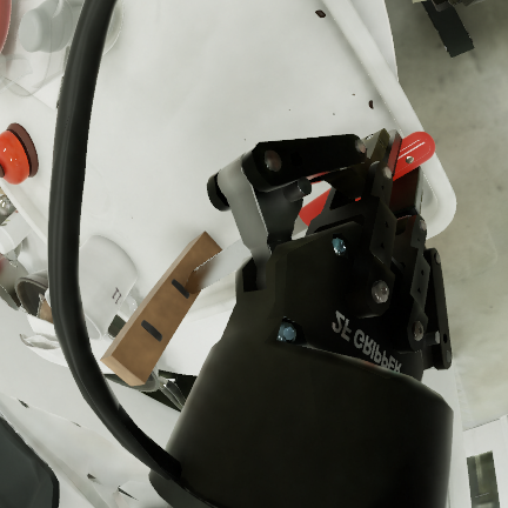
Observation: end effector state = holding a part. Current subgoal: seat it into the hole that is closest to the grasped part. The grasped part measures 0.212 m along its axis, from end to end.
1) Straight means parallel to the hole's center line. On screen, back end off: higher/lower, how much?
Higher, 2°
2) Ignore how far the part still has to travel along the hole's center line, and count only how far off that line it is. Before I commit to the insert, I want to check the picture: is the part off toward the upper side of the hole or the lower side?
It's off toward the lower side in the picture.
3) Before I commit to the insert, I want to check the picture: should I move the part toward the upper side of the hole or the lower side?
Move it toward the upper side in the picture.
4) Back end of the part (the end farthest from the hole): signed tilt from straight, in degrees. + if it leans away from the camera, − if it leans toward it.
4°
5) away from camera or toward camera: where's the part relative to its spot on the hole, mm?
away from camera, 1.9 mm
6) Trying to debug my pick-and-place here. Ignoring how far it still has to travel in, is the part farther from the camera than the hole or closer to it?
Farther
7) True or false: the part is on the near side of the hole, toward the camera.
False
